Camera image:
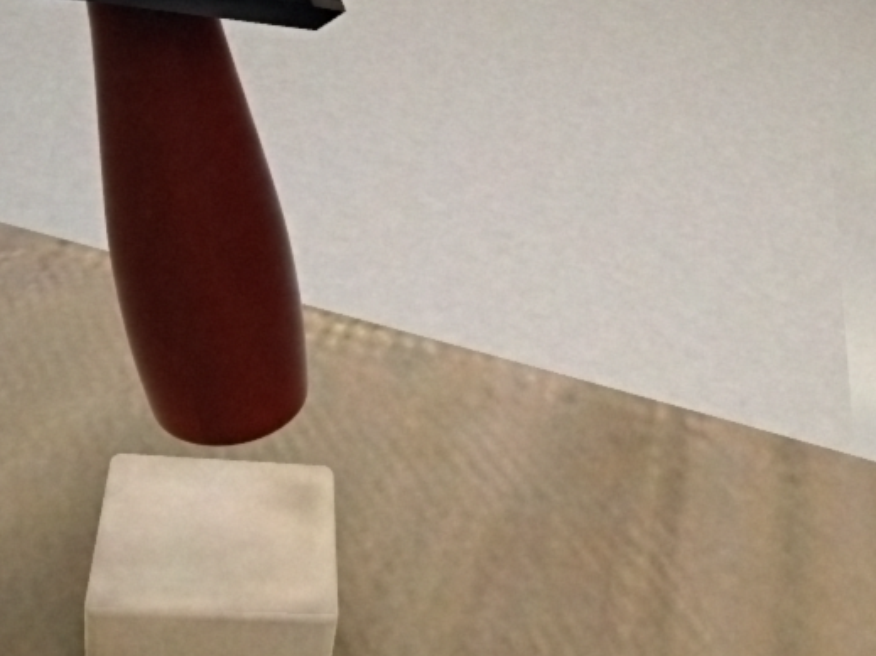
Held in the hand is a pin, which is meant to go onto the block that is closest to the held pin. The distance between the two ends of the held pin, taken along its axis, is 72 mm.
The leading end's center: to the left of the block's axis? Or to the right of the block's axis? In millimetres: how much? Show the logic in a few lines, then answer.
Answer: Leading end at (231,399), block at (220,526)
Gap along the axis ≈ 20.4 mm
Pushed straight on, it lands at (222,528)
Its miss has a component of 2.1 px to the right
Scale that way ≈ 8.17 px/mm
Offset = 2.1 / 8.17 = 0.3 mm
Final answer: Right, 0.3 mm
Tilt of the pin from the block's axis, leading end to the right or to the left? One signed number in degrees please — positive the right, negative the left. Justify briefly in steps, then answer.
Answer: Leading end at (231,399)
30 mm back along its center line: (184,167)
If it were straight, that would be at (249,164)
The difference has a component of 63.9 px to the left
At about 10.24 px/mm, that's 63.9 / 10.24 = 6.2 mm
Its tail end leans asin(6.2 / 30) = 12° that way, so its leading end points to the right
Final answer: +12
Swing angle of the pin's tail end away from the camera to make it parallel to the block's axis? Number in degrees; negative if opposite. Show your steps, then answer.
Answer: If it were straight, the pin would be seen about 53° from end-on
It's seen about 52° from end-on
Its tail end leans 53 - 52 = 1° nearer to the camera, so its leading end points further from the camera
Final answer: +1
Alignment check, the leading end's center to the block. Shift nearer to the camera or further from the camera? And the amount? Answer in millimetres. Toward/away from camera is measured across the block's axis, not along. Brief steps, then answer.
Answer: Leading end at (231,399), block at (220,526)
Gap along the axis ≈ 20.4 mm
Pushed straight on, it lands at (222,528)
Its miss has a component of 1.9 px nearer to the camera
Scale that way ≈ 5.41 px/mm
Offset = 1.9 / 5.41 = 0.4 mm
Final answer: Further, 0.4 mm
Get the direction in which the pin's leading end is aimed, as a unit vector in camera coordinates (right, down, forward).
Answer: [0.00, 0.76, 0.65]
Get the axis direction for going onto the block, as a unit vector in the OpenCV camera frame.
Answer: [-0.20, 0.78, 0.59]
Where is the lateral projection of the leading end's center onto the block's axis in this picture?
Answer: (229,397)
